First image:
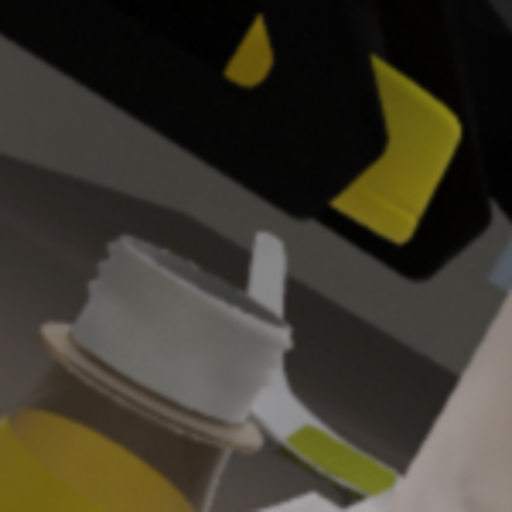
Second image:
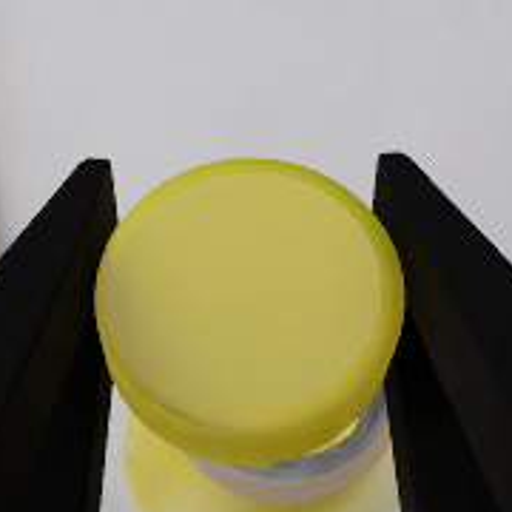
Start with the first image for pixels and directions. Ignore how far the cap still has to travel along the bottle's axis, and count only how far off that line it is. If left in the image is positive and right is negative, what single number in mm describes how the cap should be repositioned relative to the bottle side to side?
+4.9 mm
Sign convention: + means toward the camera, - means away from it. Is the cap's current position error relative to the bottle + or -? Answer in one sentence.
The error is -.
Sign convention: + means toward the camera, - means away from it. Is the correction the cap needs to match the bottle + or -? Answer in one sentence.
The correction is +.
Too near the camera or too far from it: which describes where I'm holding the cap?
Too far from it.
